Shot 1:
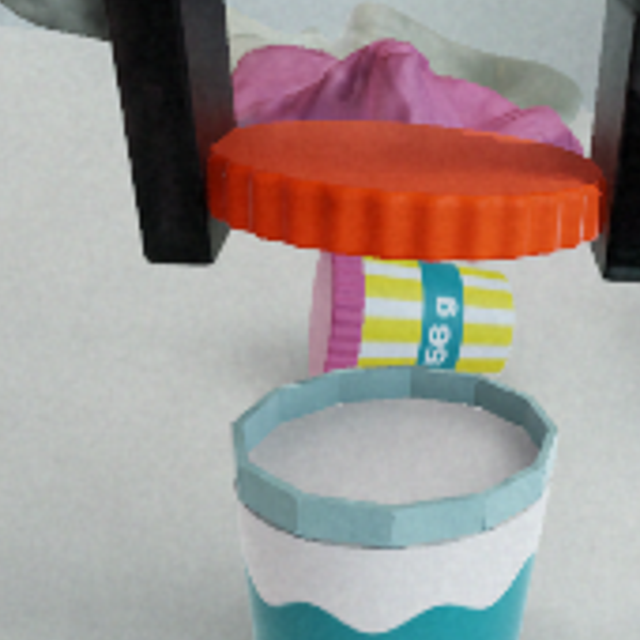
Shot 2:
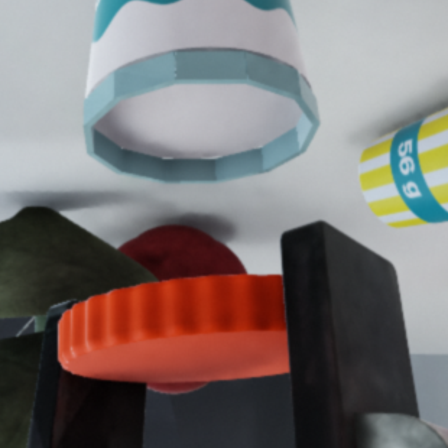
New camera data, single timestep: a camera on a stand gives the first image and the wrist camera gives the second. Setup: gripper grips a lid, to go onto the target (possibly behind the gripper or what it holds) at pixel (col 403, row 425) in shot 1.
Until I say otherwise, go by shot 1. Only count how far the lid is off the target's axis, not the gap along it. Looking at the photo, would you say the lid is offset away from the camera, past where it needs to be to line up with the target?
Yes
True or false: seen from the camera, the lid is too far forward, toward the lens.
False
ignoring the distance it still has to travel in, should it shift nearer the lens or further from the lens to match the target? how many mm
nearer the lens, 1 mm
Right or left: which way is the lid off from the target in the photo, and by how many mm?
Right, 1 mm
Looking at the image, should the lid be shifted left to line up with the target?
Yes
